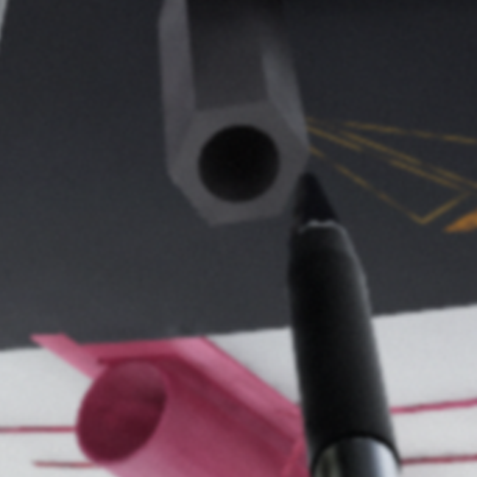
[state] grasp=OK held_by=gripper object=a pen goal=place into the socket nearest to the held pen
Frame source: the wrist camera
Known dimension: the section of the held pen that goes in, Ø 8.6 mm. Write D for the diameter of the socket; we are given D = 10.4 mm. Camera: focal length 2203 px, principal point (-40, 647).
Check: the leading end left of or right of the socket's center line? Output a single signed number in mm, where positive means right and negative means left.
7.9

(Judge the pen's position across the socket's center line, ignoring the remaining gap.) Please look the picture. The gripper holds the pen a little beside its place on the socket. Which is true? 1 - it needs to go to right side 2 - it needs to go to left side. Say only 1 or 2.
2

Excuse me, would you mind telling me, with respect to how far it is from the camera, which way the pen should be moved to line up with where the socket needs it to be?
Farther from the camera

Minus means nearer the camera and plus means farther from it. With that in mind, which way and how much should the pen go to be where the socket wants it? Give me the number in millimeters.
+3.2 mm
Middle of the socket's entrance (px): (239, 164)
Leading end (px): (307, 180)
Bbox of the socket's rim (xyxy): [198, 125, 280, 202]
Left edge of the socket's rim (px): (198, 172)
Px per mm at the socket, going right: 7.9
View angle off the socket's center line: 23 degrees
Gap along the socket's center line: 16.6 mm
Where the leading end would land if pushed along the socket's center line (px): (297, 128)
